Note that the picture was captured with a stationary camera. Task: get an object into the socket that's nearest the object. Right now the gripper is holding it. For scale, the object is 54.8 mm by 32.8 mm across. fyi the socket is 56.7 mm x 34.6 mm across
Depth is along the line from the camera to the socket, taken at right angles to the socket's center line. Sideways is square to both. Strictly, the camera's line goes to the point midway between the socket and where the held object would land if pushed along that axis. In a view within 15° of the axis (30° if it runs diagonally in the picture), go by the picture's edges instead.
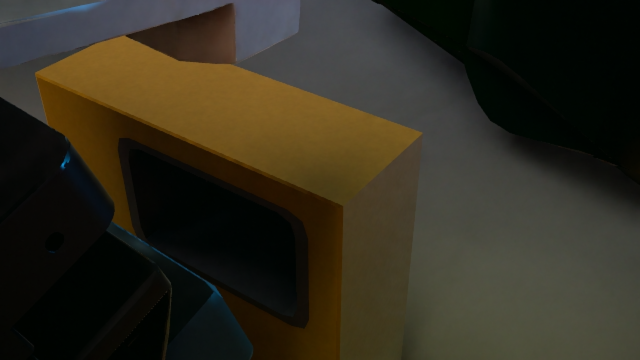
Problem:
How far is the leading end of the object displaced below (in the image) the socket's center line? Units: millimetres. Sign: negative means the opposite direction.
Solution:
1.1
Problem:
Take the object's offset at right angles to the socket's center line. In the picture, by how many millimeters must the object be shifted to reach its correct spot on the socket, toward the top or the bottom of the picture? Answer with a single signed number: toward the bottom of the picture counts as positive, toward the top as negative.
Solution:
-1.1 mm
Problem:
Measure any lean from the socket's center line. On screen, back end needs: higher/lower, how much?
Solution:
Higher, 8.7°
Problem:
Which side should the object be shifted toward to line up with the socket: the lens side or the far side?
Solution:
the far side
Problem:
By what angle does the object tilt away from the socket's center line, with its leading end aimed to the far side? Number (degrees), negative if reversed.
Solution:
-17.0
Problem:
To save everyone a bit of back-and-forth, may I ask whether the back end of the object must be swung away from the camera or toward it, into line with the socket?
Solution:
Toward
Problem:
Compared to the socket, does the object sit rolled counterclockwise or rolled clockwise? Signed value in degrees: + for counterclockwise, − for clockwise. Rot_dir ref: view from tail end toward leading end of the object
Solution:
2.5
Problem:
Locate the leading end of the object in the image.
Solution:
(167, 270)
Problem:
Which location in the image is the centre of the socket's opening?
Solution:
(210, 231)
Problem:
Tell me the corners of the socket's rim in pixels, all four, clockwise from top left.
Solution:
(125, 143), (294, 220), (297, 322), (143, 240)
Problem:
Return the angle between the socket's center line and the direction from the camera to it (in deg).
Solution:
57.8°
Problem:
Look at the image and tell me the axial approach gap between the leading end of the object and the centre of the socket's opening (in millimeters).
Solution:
17.8 mm
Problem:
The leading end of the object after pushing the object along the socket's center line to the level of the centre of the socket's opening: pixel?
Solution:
(215, 232)
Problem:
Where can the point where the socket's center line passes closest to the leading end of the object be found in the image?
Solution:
(162, 269)
